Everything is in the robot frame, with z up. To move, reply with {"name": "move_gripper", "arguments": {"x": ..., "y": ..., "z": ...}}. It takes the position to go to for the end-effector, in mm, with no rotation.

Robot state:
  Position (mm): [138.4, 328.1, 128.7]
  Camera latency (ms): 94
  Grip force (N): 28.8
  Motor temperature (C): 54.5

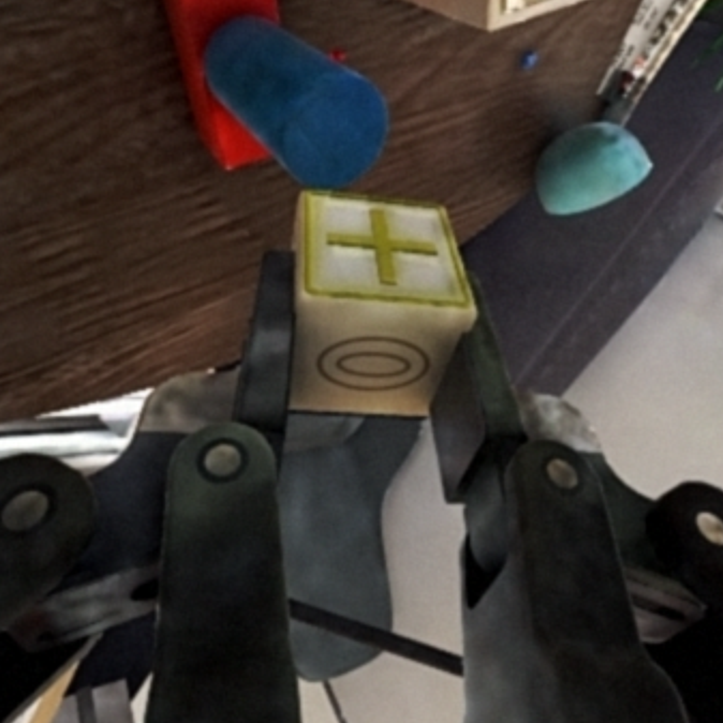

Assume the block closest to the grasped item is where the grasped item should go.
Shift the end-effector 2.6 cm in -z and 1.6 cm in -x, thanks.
{"name": "move_gripper", "arguments": {"x": 122.4, "y": 328.1, "z": 102.7}}
